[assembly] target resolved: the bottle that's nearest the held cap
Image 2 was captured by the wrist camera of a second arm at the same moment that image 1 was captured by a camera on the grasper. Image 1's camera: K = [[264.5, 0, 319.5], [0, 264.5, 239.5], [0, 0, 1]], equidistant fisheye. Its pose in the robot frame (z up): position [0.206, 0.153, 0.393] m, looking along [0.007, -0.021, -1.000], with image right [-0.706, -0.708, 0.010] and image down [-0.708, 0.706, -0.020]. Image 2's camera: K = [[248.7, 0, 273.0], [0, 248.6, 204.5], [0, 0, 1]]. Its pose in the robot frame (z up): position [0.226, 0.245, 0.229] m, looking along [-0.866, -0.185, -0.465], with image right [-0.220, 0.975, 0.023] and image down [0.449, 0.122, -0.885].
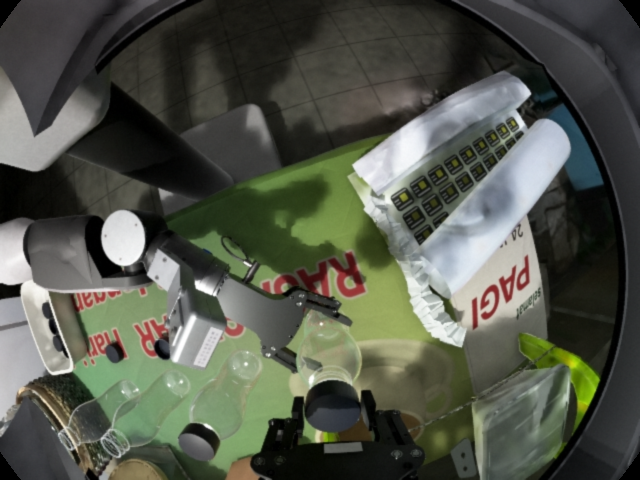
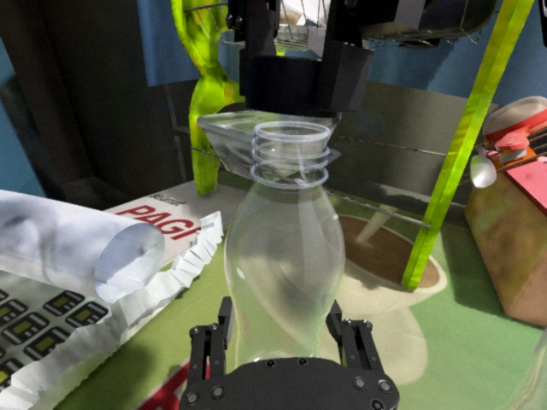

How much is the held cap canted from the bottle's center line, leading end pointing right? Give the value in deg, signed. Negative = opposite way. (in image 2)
-4

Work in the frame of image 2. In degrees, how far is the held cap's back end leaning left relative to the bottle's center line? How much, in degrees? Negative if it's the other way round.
-4

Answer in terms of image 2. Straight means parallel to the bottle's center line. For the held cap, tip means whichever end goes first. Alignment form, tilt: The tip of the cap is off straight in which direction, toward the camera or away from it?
The tip is off straight by 3° toward the camera.

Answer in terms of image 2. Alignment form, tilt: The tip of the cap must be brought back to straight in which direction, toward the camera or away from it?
The tip must be brought back 3° away from the camera.
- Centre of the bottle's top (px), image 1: (331, 396)
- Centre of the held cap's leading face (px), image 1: (332, 400)
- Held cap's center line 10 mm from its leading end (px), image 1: (332, 408)
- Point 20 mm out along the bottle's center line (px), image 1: (333, 410)
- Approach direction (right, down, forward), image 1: [-0.01, 0.02, 1.00]
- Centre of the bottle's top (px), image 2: (291, 127)
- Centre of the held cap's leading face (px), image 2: (292, 111)
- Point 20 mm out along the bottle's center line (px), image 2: (294, 75)
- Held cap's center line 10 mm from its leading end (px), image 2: (295, 84)
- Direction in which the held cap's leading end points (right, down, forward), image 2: [-0.09, 0.90, 0.42]
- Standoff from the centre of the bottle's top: 0.66 cm
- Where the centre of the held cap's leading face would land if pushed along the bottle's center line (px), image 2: (291, 127)
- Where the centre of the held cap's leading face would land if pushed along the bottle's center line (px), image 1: (331, 395)
